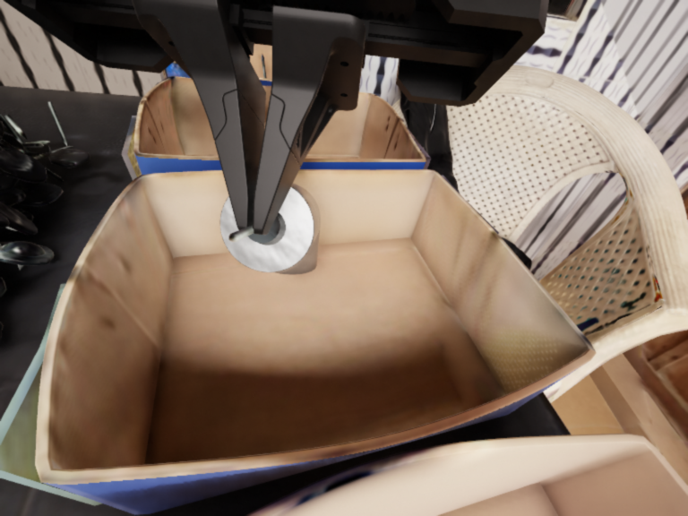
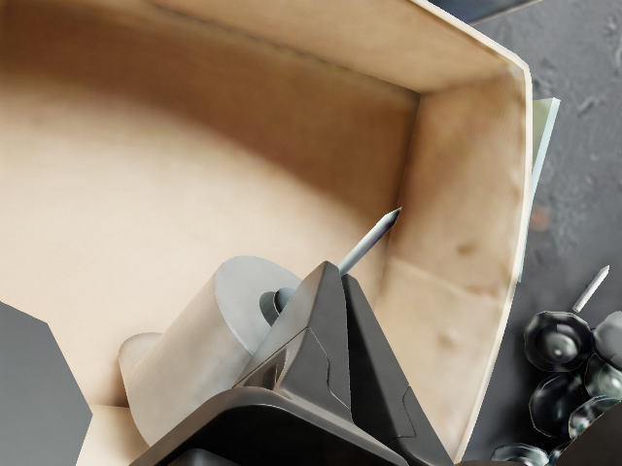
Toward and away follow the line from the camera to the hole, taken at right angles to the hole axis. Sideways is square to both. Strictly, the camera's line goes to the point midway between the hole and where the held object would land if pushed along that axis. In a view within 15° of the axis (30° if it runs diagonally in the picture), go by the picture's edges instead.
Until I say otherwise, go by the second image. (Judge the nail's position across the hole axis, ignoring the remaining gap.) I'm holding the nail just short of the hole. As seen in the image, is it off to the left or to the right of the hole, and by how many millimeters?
To the right, 2 mm
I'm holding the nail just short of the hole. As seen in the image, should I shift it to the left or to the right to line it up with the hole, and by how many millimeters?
To the left, 2 mm
